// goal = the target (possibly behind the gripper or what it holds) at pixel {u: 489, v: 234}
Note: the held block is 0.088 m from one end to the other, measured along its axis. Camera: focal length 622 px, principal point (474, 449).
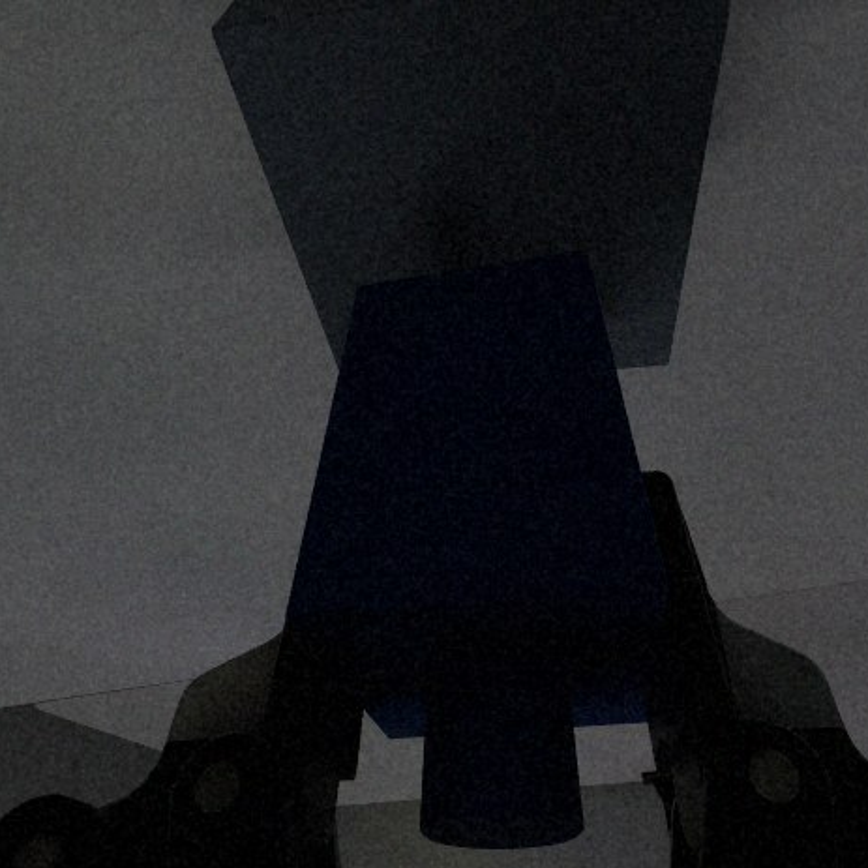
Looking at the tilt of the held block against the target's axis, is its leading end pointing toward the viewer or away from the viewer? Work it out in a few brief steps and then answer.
If it were straight, the held block would be seen about 42° from end-on
It's seen about 39° from end-on
Its rear end leans 42 - 39 = 3° toward the viewer, so its leading end points away from the viewer
Answer: Away
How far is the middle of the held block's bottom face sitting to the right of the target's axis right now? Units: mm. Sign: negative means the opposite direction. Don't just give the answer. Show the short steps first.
Leading end at (488, 357), target at (489, 234)
Gap along the axis ≈ 25.4 mm
Pushed straight on, it lands at (486, 286)
Its miss has a component of 4.3 px to the left
Scale that way ≈ 4.31 px/mm
Offset = 4.3 / 4.31 = 1.0 mm
Answer: -1.0
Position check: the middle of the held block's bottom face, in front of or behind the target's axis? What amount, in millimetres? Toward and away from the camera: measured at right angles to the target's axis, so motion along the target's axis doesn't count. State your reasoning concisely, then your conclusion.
Leading end at (488, 357), target at (489, 234)
Gap along the axis ≈ 25.4 mm
Pushed straight on, it lands at (486, 286)
Its miss has a component of 52.6 px away from the viewer
Scale that way ≈ 3.76 px/mm
Offset = 52.6 / 3.76 = 14.0 mm
Answer: Behind, 14.0 mm
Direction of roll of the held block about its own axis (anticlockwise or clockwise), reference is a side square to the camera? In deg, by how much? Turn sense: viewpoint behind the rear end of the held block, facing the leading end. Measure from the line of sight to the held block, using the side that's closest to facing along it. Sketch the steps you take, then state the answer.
Across its leading end, its midline runs from (388, 372) to (592, 343)
Square to the camera, that would run from (385, 361) to (592, 354)
So it's rolled about 8° anticlockwise
Answer: Anticlockwise, 8 deg
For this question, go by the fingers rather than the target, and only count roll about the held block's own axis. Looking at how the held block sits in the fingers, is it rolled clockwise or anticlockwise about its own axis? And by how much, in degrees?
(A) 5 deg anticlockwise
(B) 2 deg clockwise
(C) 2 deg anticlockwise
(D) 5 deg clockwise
A
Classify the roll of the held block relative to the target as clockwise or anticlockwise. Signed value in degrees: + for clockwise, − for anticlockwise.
-4
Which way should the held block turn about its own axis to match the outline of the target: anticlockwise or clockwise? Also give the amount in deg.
Clockwise, 4 deg
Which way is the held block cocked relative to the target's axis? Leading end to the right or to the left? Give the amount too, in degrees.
0 deg
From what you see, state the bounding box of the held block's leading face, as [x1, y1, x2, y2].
[356, 247, 596, 440]
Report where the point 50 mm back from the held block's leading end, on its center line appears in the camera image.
(493, 556)
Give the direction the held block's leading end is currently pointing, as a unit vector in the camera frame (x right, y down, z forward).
[0.00, -0.74, 0.67]
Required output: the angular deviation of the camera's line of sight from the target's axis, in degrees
31 deg
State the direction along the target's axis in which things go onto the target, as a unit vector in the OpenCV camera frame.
[0.00, -0.77, 0.64]
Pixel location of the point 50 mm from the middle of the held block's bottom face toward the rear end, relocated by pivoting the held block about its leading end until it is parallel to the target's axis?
(493, 564)
